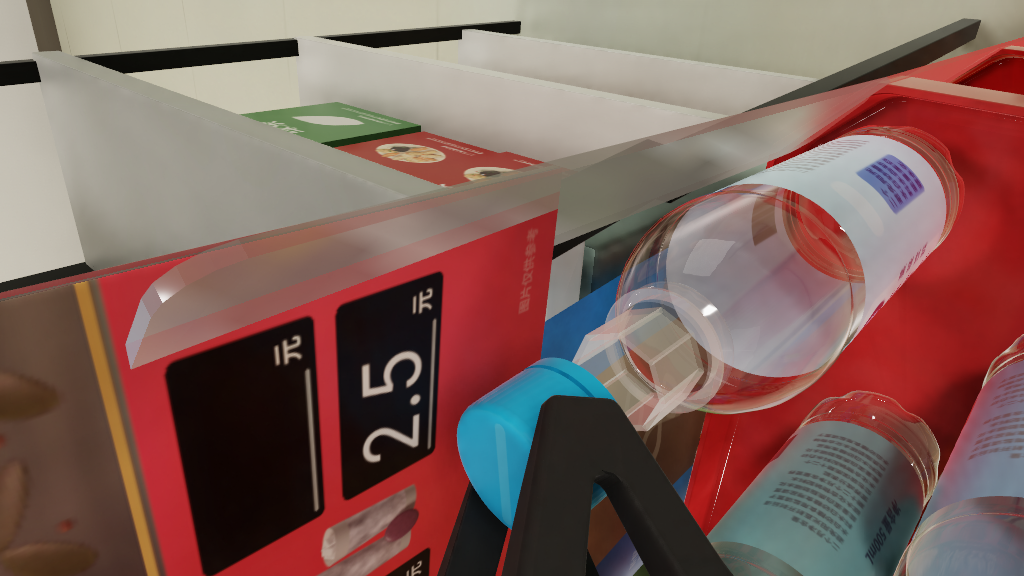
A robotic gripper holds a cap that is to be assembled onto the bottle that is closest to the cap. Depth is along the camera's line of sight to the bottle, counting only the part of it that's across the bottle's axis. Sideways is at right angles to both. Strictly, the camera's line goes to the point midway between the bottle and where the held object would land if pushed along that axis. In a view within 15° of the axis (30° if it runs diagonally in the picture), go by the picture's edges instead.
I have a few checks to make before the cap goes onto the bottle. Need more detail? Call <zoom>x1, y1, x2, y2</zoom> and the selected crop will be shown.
<zoom>500, 290, 740, 530</zoom>
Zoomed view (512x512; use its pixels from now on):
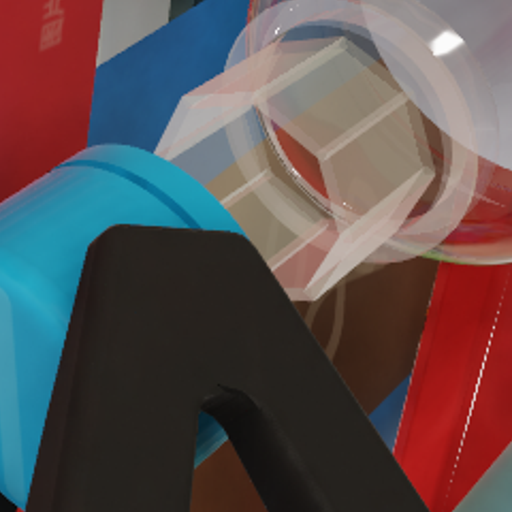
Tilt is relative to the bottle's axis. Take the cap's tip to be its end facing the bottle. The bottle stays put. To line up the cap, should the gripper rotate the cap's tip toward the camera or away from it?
Rotate the tip 6° away from the camera.
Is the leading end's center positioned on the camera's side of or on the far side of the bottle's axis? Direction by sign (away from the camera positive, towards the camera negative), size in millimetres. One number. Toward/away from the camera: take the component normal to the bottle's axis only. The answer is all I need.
2.4
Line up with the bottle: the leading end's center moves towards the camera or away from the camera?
Towards
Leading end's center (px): x=159, y=284
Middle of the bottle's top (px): x=247, y=197
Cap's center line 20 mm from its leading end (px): x=11, y=394
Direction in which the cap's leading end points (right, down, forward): [0.71, -0.36, 0.61]
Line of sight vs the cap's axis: 54°
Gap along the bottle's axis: 14.5 mm
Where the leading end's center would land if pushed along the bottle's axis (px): x=244, y=222
